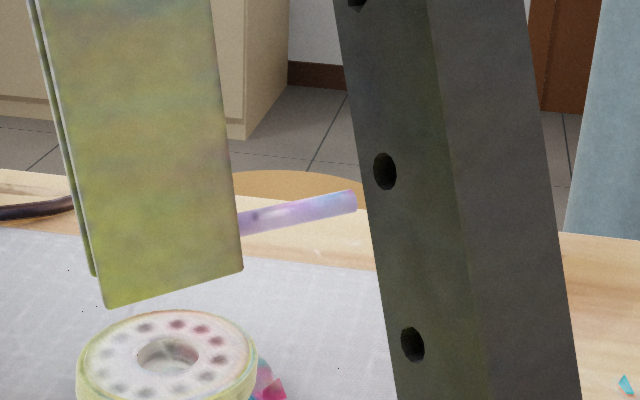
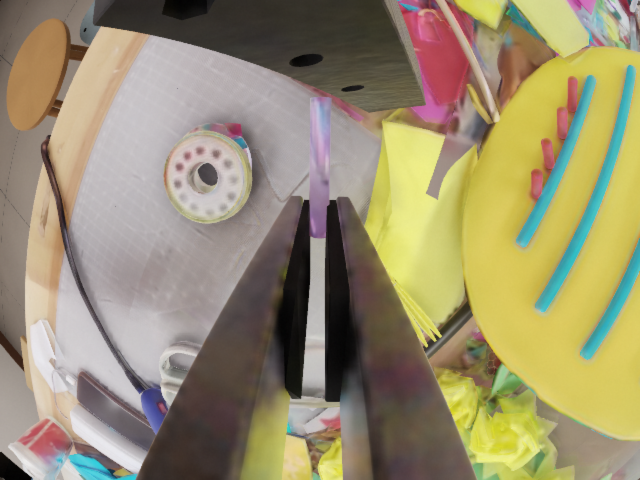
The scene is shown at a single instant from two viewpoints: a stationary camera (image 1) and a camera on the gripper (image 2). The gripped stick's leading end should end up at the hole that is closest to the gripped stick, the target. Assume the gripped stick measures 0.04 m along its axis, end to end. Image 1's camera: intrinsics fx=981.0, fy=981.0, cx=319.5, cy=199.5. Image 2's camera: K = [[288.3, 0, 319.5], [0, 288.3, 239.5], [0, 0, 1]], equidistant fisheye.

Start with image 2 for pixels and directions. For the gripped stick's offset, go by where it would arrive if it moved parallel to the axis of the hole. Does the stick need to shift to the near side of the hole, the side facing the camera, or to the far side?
near
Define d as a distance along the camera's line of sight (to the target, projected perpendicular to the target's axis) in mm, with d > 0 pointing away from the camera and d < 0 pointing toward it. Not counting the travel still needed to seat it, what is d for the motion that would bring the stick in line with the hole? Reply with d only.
-4
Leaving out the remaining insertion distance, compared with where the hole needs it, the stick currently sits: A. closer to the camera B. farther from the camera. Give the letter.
B
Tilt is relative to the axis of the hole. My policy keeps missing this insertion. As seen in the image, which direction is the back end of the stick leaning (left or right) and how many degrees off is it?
Left, 9 degrees
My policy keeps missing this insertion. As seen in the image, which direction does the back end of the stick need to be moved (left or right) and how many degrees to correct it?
Right, 9 degrees
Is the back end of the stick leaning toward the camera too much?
No
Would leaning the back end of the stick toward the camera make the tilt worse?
No
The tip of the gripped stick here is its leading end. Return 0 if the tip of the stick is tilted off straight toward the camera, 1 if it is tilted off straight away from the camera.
0
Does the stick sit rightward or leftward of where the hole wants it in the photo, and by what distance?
Rightward, 2 mm
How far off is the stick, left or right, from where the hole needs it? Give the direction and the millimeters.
2 mm right
